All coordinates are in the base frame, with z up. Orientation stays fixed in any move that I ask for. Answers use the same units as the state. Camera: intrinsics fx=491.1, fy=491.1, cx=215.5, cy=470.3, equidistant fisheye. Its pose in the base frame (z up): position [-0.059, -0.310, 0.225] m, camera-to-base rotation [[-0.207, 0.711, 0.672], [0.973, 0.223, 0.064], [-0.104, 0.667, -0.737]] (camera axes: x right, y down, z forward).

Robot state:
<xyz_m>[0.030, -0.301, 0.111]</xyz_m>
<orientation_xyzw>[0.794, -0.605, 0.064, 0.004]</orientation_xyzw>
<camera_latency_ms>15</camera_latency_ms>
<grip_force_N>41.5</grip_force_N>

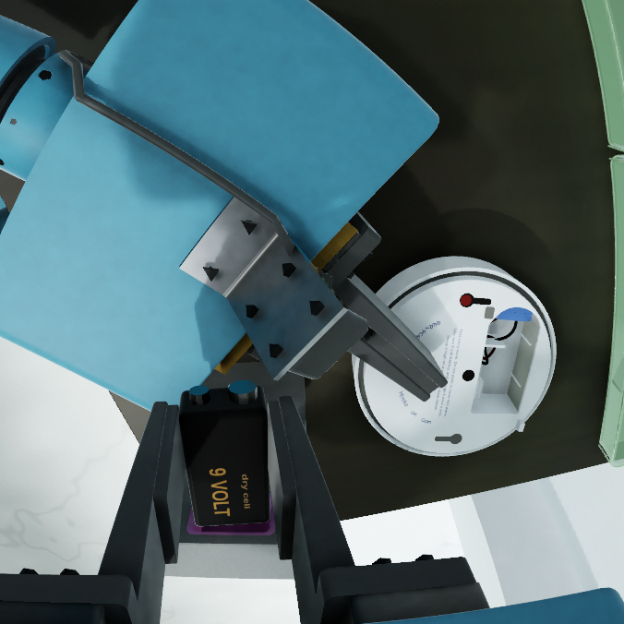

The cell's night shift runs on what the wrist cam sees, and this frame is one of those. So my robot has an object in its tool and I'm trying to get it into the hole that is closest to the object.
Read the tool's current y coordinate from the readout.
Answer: -0.301 m
